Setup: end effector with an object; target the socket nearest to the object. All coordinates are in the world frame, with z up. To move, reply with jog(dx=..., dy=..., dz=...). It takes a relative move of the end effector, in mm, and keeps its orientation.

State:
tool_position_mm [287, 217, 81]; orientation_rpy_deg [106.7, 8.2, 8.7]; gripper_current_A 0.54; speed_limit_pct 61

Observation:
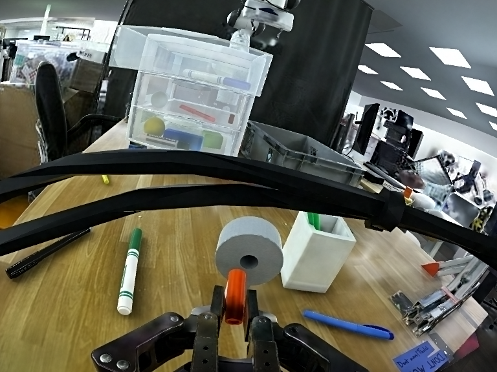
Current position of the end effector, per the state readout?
[287, 217, 81]
